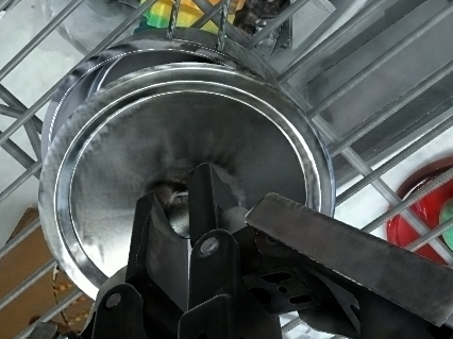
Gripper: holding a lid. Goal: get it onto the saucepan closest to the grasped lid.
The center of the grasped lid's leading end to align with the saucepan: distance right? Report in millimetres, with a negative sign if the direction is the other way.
-10.6
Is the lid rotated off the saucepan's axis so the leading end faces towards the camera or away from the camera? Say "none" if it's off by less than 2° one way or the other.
away
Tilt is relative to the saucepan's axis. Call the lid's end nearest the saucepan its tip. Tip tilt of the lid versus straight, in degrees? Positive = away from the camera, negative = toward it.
+8°
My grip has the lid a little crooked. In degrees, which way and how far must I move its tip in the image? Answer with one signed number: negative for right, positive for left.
-6°
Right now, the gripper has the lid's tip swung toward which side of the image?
Left
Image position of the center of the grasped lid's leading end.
(189, 200)
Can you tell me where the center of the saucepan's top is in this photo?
(170, 164)
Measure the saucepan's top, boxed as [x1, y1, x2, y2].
[39, 40, 303, 270]
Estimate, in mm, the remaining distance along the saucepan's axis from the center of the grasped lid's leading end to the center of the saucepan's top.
19.0 mm
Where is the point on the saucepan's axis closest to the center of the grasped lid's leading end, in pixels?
(158, 196)
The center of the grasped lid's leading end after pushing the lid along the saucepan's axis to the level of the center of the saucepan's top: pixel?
(198, 167)
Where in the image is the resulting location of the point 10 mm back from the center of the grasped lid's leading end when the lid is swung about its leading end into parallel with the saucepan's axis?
(184, 220)
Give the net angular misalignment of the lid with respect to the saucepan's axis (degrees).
10
